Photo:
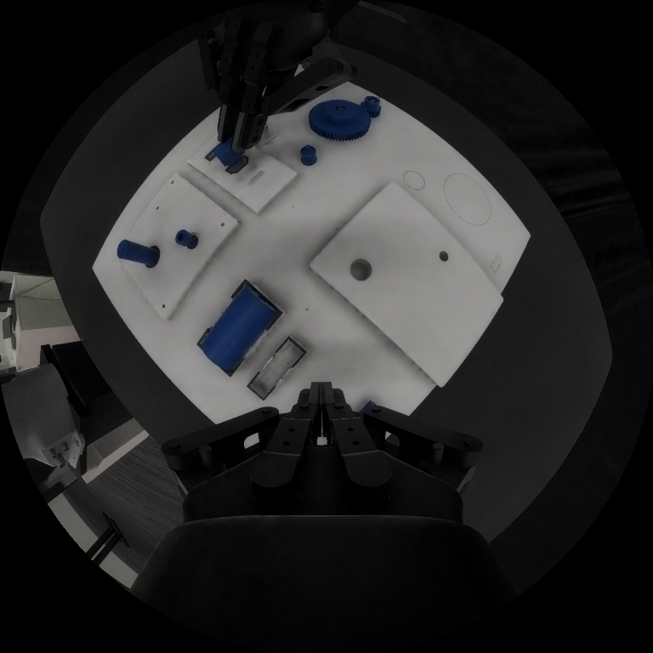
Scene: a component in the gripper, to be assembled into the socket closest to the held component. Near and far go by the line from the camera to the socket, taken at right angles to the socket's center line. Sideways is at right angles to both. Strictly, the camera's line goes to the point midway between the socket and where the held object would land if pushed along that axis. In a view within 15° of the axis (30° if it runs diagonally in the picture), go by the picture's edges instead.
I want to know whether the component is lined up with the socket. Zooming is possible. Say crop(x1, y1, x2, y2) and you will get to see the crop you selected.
crop(190, 130, 290, 230)
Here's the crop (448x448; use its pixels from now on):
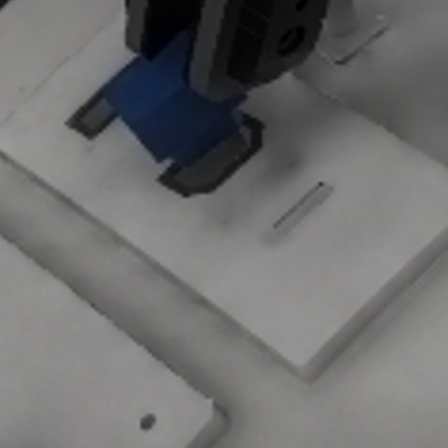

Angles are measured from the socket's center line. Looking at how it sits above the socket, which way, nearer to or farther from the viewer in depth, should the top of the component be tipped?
Away from the viewer

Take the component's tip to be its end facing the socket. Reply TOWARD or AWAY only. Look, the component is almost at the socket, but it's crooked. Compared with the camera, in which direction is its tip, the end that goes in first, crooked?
AWAY
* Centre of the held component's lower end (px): (205, 136)
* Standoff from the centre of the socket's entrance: 6.6 mm

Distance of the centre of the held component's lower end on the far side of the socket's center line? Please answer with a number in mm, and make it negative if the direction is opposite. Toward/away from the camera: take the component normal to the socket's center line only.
+0.4
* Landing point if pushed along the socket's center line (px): (215, 153)
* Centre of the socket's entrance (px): (215, 155)
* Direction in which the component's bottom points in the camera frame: [-0.04, -0.20, 0.98]
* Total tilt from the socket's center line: 8°
